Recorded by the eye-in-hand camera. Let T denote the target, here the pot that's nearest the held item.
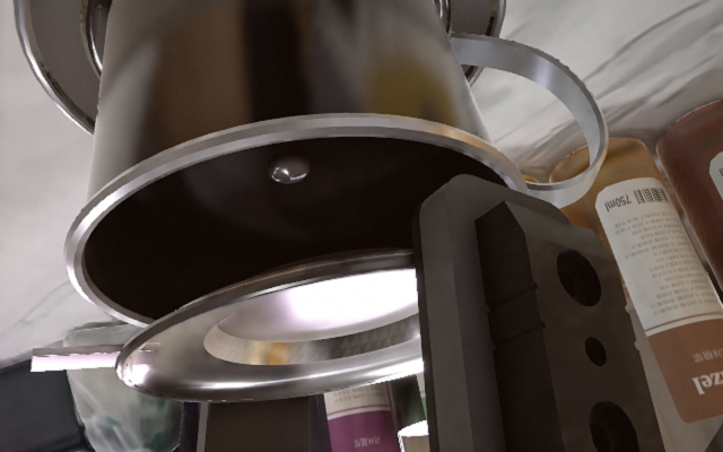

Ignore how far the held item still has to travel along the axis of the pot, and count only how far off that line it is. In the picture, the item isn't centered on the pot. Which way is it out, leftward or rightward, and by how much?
Rightward, 3.5 mm
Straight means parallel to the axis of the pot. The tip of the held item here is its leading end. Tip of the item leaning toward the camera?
Yes
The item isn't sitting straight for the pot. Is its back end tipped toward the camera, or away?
Away
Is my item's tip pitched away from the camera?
No.
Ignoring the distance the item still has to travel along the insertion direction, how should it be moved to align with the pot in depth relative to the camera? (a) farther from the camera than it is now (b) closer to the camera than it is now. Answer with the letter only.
b
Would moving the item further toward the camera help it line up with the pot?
Yes
